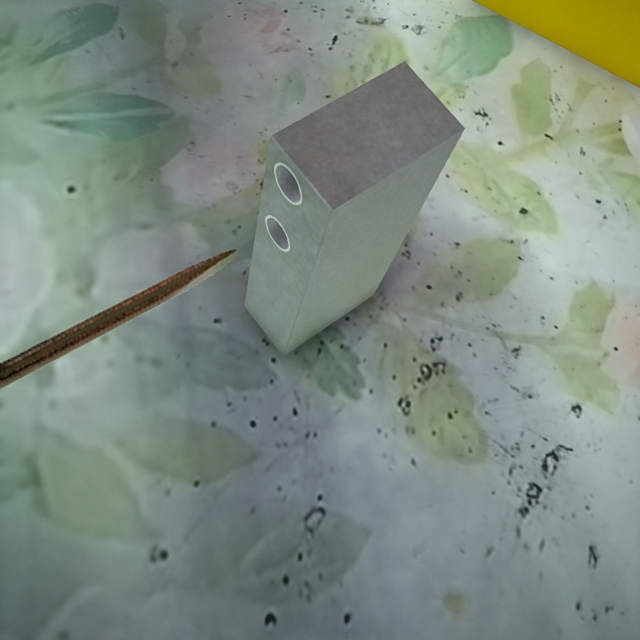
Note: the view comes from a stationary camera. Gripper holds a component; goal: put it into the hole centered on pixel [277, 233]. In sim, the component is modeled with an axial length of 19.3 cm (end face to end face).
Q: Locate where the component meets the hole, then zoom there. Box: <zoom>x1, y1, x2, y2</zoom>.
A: <zoom>130, 100, 400, 370</zoom>
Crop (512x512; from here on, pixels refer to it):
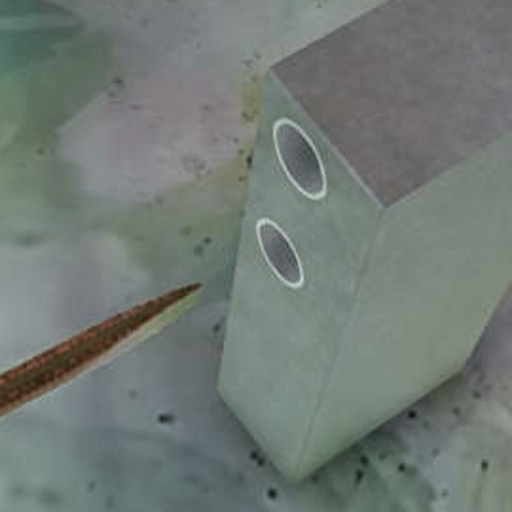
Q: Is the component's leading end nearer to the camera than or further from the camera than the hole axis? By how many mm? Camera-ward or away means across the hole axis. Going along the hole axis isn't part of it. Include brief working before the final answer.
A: Leading end at (198, 292), hole at (279, 253)
Gap along the axis ≈ 16.4 mm
Pushed straight in, it lands at (294, 233)
Its miss has a component of 22.5 px nearer to the camera
Scale that way ≈ 2.47 px/mm
Offset = 22.5 / 2.47 = 9.1 mm
So: 9.1 mm nearer
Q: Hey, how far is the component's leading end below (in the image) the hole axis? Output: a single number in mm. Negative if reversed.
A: -1.3
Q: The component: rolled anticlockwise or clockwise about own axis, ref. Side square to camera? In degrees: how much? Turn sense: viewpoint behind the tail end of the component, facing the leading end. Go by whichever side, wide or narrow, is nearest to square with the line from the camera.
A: 22° anticlockwise
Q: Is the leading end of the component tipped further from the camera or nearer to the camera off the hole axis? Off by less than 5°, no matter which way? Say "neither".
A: neither
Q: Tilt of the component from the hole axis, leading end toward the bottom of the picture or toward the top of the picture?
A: Down
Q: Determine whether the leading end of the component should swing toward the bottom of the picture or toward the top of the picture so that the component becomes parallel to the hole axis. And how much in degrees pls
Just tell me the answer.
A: 4° up
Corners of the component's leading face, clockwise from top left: (198, 280), (202, 286), (198, 304), (194, 298)
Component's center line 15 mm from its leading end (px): (103, 342)
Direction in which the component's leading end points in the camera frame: [0.80, -0.47, 0.38]
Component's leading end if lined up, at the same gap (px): (187, 310)
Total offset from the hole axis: 9.2 mm
